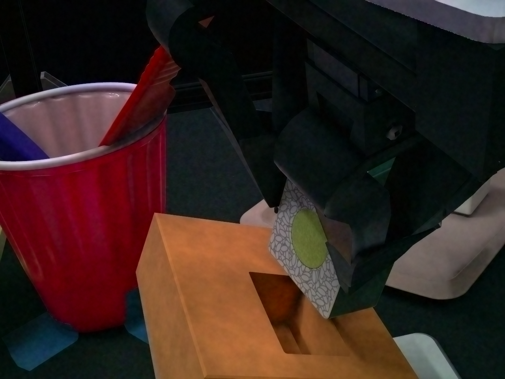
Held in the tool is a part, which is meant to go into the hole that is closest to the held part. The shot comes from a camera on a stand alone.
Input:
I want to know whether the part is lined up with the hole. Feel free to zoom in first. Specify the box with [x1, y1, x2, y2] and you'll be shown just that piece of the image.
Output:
[190, 169, 400, 379]
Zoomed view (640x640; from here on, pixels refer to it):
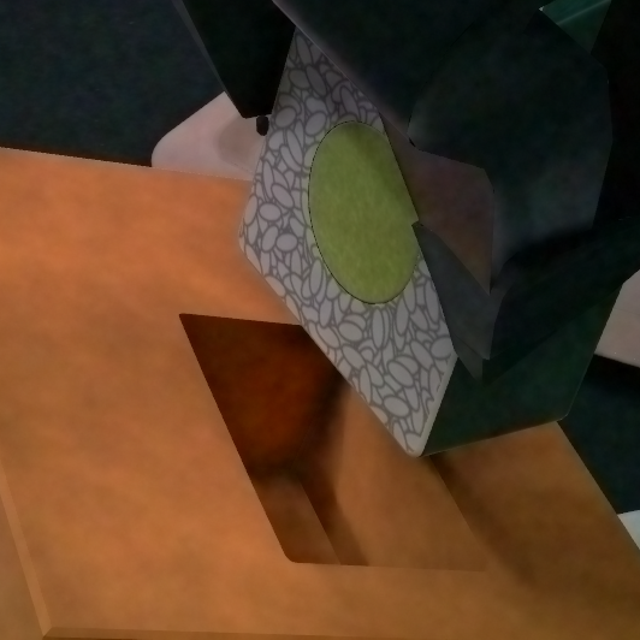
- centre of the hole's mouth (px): (326, 435)
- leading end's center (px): (393, 333)
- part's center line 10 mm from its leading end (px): (419, 262)
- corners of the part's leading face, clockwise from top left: (231, 245), (376, 218), (566, 426), (413, 467)
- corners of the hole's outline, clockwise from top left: (174, 312), (358, 331), (494, 572), (287, 562)
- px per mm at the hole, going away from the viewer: 5.0
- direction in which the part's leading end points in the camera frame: [-0.22, 0.83, 0.52]
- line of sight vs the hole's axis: 57 deg
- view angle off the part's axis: 53 deg
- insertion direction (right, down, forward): [-0.32, 0.84, 0.43]
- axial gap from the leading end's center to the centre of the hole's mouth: 13.4 mm
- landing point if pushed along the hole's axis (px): (349, 427)
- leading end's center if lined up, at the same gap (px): (370, 340)

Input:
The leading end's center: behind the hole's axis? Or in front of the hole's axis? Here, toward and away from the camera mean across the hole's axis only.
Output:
behind

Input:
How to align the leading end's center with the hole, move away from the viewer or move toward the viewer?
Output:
toward

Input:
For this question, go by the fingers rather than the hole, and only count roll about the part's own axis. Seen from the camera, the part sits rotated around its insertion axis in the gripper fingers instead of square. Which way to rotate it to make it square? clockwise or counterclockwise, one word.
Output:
clockwise

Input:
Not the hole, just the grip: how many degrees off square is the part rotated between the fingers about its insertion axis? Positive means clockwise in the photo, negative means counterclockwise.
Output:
-2°

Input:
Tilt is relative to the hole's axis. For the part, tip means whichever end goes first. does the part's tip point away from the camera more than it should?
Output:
yes

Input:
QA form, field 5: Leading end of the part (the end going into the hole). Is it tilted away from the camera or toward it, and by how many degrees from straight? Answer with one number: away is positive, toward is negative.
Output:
7°

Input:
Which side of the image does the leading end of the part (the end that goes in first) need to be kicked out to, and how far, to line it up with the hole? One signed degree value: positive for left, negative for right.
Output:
4°

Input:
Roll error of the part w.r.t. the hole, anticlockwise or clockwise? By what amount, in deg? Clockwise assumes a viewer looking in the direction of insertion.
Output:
anticlockwise, 14 deg

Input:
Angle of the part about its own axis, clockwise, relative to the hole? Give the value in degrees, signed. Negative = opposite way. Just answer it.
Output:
-14

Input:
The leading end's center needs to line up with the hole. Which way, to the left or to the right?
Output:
left

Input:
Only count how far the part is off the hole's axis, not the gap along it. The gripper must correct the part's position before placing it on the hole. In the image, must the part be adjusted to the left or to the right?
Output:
To the left
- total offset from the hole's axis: 4.1 mm
